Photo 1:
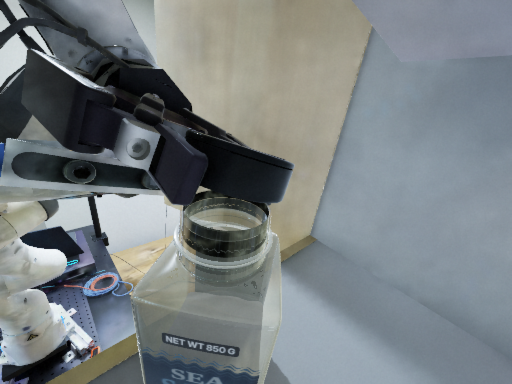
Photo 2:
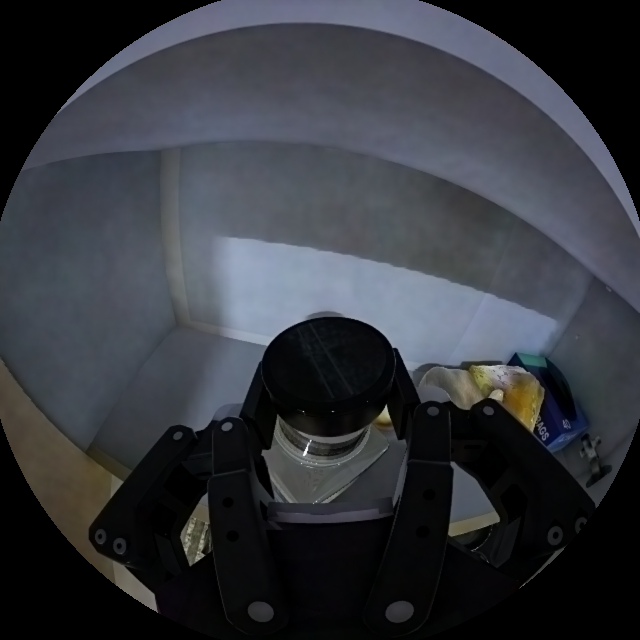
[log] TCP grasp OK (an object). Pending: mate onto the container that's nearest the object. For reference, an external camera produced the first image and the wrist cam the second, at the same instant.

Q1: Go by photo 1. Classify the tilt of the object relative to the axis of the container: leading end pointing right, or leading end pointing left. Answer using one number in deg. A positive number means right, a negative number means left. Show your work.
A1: Leading end at (232, 183)
10 mm back along its center line: (238, 164)
If it were straight, that would be at (234, 164)
The difference has a component of 3.6 px right
At about 1.98 px/mm, that's 3.6 / 1.98 = 1.8 mm
Its top leans asin(1.8 / 10) = 10° that way, so its leading end points left
Answer: -10

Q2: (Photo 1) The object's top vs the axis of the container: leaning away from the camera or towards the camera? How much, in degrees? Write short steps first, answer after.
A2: Leading end at (232, 183)
10 mm back along its center line: (238, 164)
If it were straight, that would be at (234, 164)
The difference has a component of 0.9 px away from the camera
At about 0.52 px/mm, that's 0.9 / 0.52 = 1.7 mm
Its top leans asin(1.7 / 10) = 10° that way, so its leading end points towards the camera
Answer: away, 10°
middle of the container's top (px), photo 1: (227, 206)
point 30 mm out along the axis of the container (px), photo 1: (232, 151)
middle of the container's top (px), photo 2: (327, 402)
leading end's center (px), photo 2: (329, 384)
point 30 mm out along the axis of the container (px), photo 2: (340, 360)
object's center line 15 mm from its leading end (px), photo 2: (327, 361)
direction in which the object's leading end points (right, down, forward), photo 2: [0.09, 0.82, 0.57]
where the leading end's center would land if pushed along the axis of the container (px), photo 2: (324, 400)
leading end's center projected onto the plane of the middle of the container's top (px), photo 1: (230, 206)

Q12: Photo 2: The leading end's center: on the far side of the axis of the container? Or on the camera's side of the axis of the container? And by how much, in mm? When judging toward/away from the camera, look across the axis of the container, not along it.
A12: far side, 0.3 mm
